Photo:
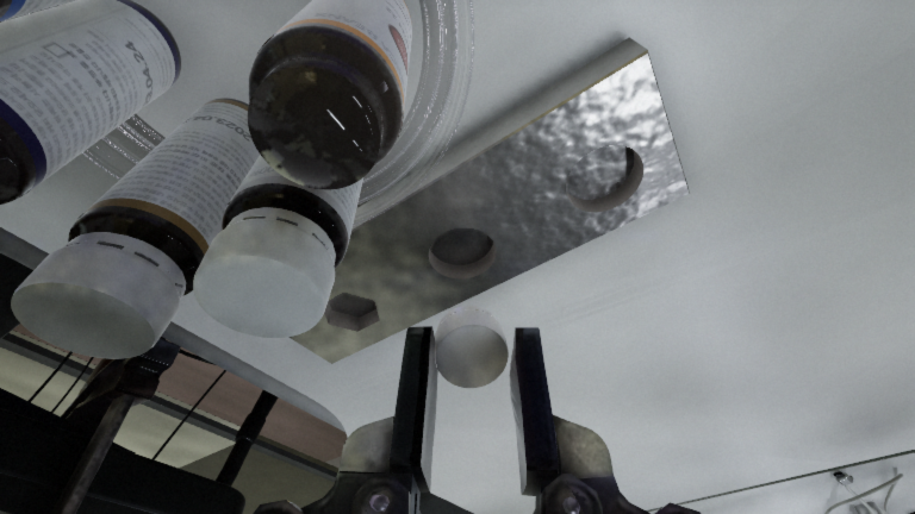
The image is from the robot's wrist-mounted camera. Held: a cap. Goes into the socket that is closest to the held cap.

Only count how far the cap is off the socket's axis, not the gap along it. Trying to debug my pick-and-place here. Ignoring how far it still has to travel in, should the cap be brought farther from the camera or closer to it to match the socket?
Closer
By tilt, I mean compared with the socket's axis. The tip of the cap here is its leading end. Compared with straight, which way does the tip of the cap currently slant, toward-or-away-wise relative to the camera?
Away from the camera
